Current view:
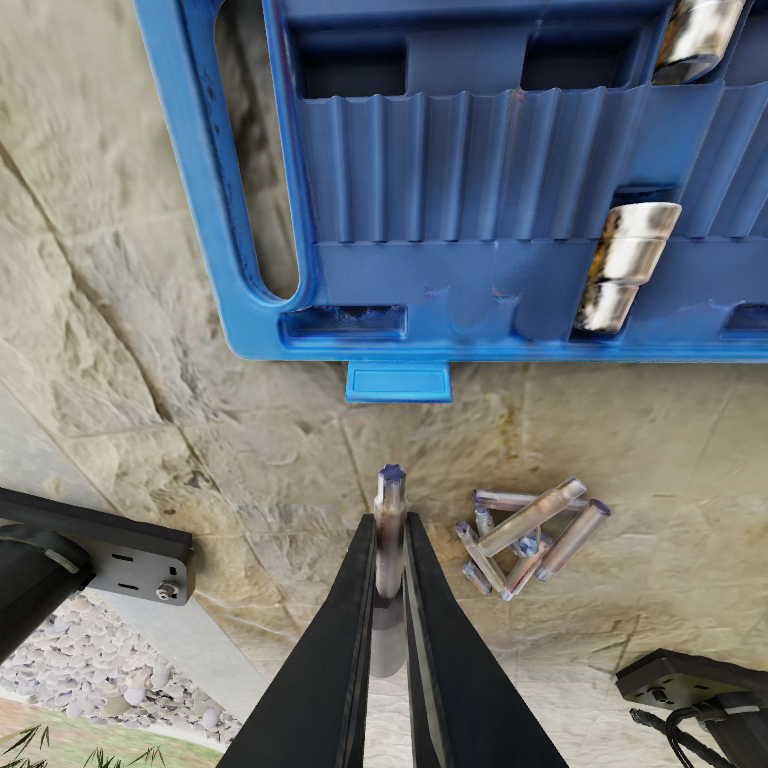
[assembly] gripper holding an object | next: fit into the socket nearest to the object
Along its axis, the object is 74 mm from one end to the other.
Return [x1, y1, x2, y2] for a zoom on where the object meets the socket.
[320, 510, 450, 640]
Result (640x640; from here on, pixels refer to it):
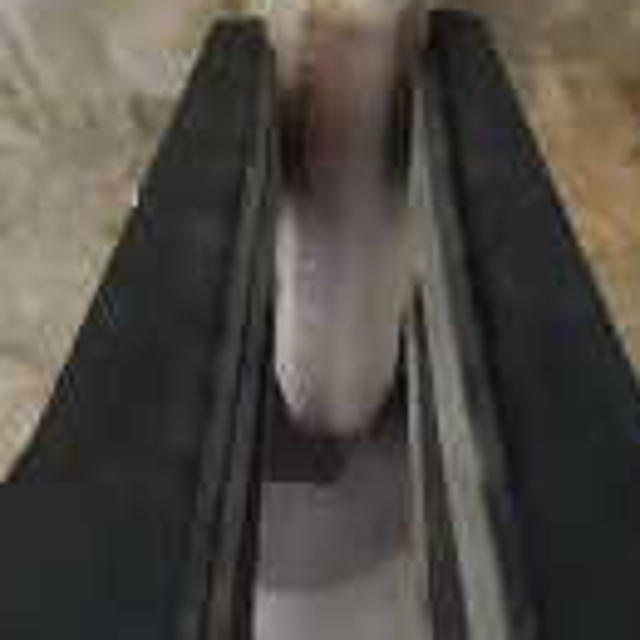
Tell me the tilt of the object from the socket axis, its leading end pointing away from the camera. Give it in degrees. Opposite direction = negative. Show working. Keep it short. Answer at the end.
If it were straight, the object would be seen about 27° from end-on
It's seen about 21° from end-on
Its tail end leans 27 - 21 = 6° toward the camera, so its leading end points away from the camera
Final answer: 6
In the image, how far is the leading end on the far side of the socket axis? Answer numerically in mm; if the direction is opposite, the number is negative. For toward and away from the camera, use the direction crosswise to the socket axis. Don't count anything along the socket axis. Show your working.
Leading end at (333, 372), socket at (300, 399)
Gap along the axis ≈ 0.8 mm
Pushed straight in, it lands at (333, 378)
Its miss has a component of 20.5 px away from the camera
Scale that way ≈ 12.82 px/mm
Offset = 20.5 / 12.82 = 1.6 mm
Final answer: 1.6
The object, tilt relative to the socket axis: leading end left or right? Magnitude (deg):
left, 1 degree
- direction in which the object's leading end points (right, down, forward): [-0.01, 0.86, 0.51]
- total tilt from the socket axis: 6 degrees
